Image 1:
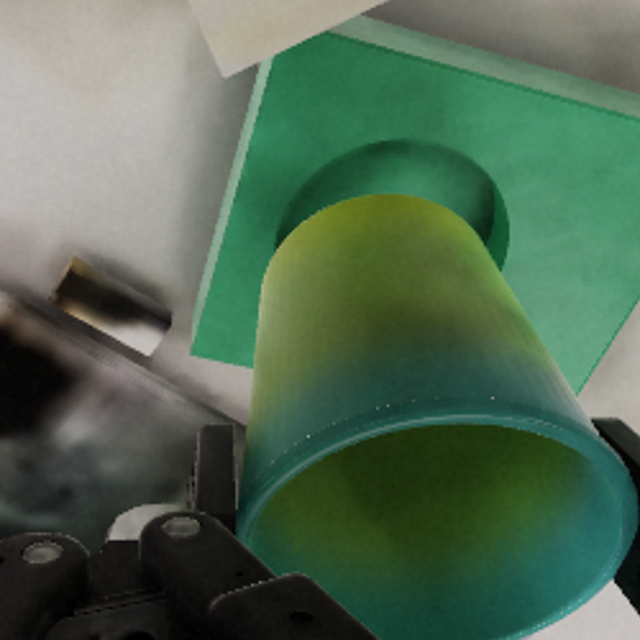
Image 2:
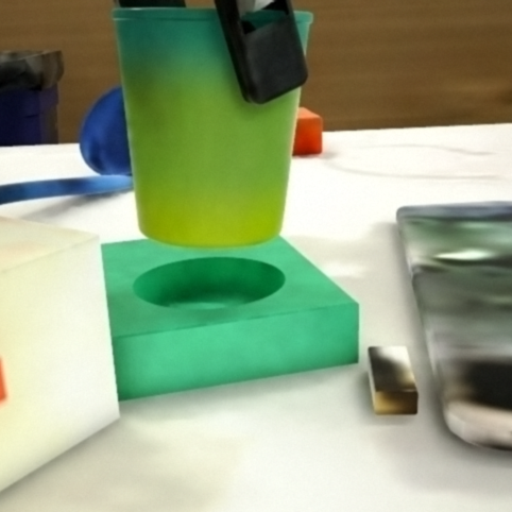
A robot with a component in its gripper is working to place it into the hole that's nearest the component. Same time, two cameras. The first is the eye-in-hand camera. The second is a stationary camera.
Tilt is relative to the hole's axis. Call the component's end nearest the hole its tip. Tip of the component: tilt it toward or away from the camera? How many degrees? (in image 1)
Away, 5°

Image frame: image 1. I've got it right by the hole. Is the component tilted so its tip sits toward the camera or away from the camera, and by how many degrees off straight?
Tip toward the camera, 5°

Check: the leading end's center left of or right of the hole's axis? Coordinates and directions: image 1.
left

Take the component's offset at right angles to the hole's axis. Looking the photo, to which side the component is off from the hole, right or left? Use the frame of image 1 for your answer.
Left

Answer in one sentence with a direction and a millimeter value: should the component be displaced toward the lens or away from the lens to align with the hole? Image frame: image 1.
It should be displaced 3.8 mm away from the lens.
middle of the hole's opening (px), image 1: [390, 252]
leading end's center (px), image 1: [373, 290]
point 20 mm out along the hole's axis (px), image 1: [402, 294]
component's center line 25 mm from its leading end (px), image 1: [388, 360]
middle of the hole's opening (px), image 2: [208, 280]
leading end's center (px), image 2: [210, 232]
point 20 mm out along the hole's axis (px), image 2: [205, 229]
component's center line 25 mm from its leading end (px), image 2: [211, 162]
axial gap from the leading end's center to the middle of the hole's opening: 20.9 mm
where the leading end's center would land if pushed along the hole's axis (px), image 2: [213, 287]
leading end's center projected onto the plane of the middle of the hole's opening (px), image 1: [363, 246]

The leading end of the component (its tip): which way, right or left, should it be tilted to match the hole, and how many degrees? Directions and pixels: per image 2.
Right, 4°
